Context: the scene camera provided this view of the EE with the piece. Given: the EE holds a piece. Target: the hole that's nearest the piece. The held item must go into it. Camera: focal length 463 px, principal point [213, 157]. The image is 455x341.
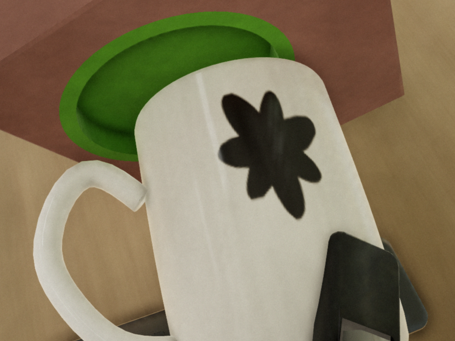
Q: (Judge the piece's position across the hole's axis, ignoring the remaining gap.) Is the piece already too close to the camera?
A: No

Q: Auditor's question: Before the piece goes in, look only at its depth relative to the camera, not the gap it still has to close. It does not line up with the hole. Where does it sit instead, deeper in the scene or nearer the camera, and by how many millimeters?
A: Deeper in the scene, 11.3 mm

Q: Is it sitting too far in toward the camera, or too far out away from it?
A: Too far out away from it

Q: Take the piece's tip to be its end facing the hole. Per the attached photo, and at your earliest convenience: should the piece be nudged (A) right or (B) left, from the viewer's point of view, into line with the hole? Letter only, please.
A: B

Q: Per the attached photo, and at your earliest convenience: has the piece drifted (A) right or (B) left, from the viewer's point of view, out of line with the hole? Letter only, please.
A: A

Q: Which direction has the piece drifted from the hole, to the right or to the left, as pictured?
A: It has drifted to the right.

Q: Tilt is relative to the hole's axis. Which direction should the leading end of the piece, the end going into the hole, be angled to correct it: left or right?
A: left

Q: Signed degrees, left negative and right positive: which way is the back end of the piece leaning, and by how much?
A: -5°
